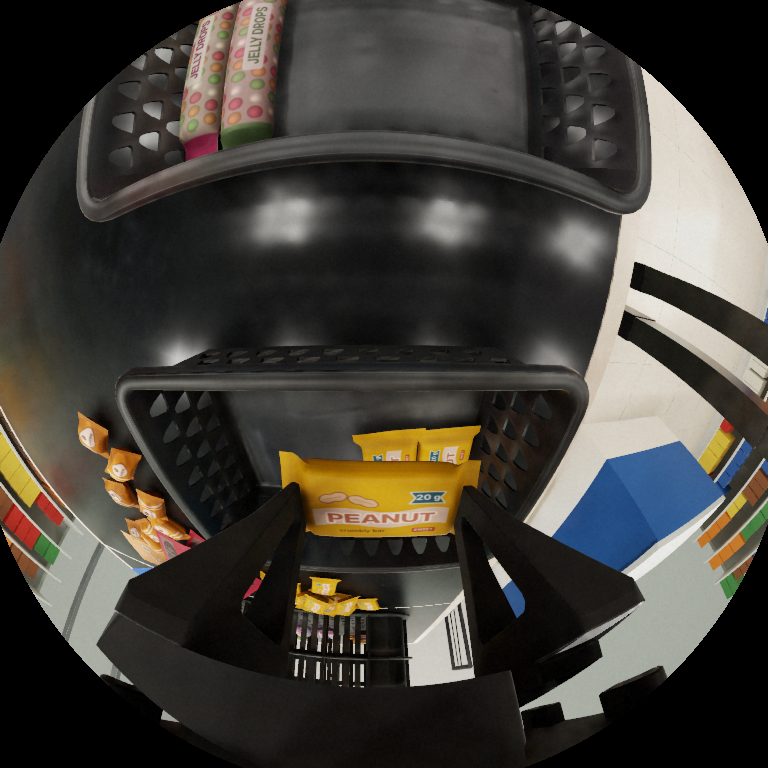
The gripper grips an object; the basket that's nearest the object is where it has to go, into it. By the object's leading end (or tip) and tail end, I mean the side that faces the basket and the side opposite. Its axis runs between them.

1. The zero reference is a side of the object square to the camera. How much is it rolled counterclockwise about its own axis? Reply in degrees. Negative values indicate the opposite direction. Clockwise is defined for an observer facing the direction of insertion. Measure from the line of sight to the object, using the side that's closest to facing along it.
-2
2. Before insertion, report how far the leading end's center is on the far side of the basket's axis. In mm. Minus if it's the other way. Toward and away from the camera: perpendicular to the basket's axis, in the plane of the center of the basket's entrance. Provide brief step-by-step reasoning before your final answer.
Leading end at (380, 491), basket at (342, 518)
Gap along the axis ≈ 3.2 mm
Pushed straight in, it lands at (380, 484)
Its miss has a component of 35.3 px towards the camera
Scale that way ≈ 1.27 px/mm
Offset = 35.3 / 1.27 = 27.8 mm
Answer: -27.8
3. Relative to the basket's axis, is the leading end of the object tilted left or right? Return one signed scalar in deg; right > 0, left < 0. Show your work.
Leading end at (380, 491)
10 mm back along its center line: (381, 509)
If it were straight, that would be at (381, 512)
The difference has a component of 0.8 px left
At about 2.76 px/mm, that's 0.8 / 2.76 = 0.3 mm
Its tail end leans asin(0.3 / 10) = 2° that way, so its leading end points right
Answer: 2
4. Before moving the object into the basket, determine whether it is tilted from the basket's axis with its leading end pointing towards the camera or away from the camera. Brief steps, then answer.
Leading end at (380, 491)
10 mm back along its center line: (381, 509)
If it were straight, that would be at (381, 512)
The difference has a component of 2.5 px towards the camera
At about 1.46 px/mm, that's 2.5 / 1.46 = 1.7 mm
Its tail end leans asin(1.7 / 10) = 10° that way, so its leading end points away from the camera
Answer: Away
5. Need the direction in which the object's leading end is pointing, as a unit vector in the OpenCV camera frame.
[-0.01, -0.37, 0.93]
